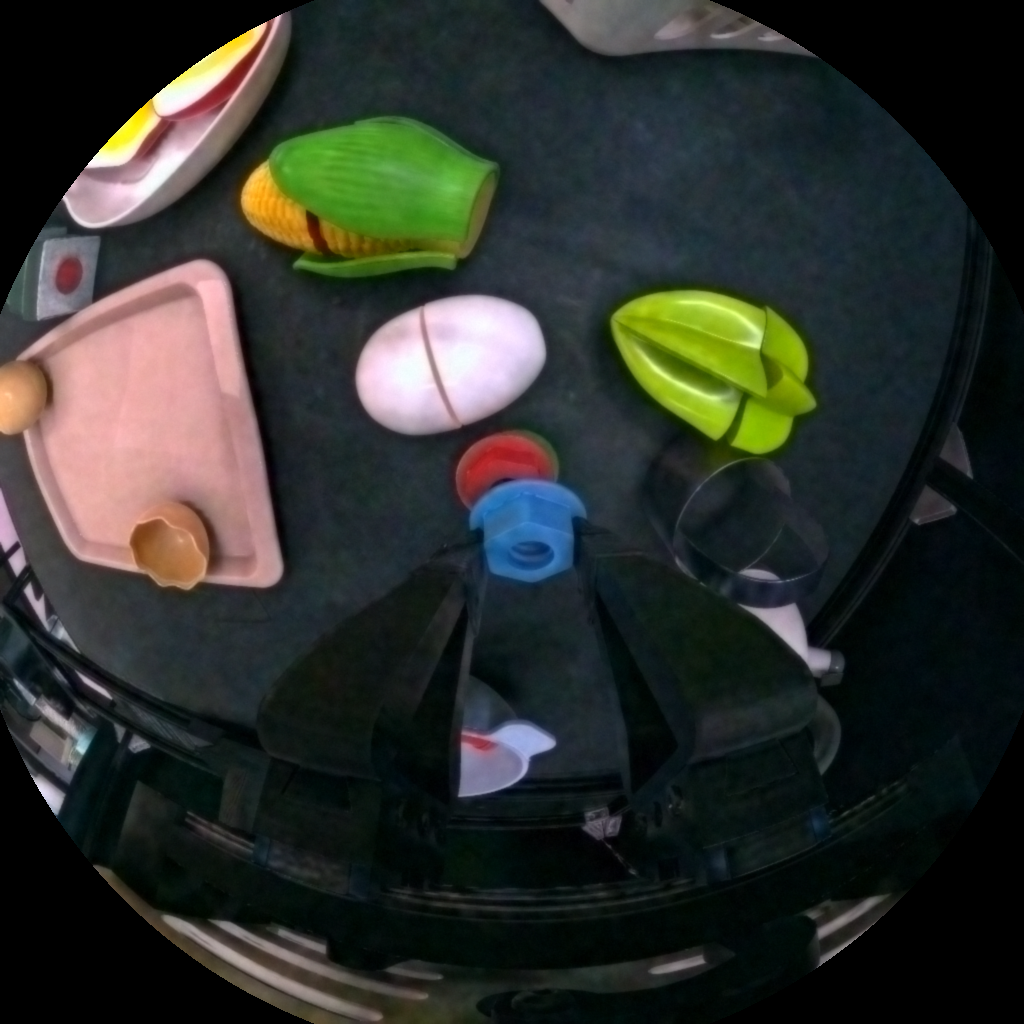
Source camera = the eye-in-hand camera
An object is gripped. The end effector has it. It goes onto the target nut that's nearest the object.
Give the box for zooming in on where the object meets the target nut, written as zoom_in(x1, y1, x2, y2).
zoom_in(430, 400, 650, 620)
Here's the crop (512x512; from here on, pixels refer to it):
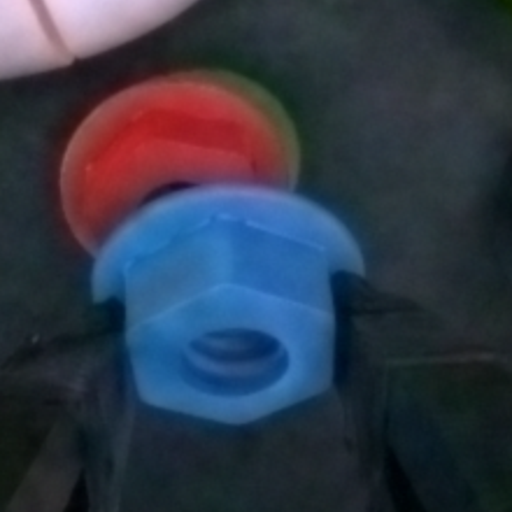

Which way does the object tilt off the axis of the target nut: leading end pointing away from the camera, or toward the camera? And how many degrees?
14° toward

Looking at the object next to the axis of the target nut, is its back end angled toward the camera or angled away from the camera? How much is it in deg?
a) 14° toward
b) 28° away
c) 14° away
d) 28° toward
c

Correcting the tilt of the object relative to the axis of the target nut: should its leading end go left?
yes

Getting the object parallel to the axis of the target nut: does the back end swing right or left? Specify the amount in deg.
5° right

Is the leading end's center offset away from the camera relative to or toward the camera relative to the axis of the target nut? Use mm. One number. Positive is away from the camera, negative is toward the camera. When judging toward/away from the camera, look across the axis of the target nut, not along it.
2.2

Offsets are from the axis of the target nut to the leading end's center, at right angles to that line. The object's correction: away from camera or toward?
Toward the camera.

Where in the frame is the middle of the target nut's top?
(181, 225)

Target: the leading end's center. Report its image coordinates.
(227, 281)

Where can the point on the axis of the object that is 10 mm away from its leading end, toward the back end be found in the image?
(232, 343)

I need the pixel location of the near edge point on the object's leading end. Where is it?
(210, 179)

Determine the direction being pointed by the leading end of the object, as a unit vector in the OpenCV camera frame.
[-0.02, -0.72, 0.70]

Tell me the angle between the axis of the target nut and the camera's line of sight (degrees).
29

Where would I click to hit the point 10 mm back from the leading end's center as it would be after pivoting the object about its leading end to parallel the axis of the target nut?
(236, 327)

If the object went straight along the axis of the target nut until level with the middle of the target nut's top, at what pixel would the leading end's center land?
(218, 233)
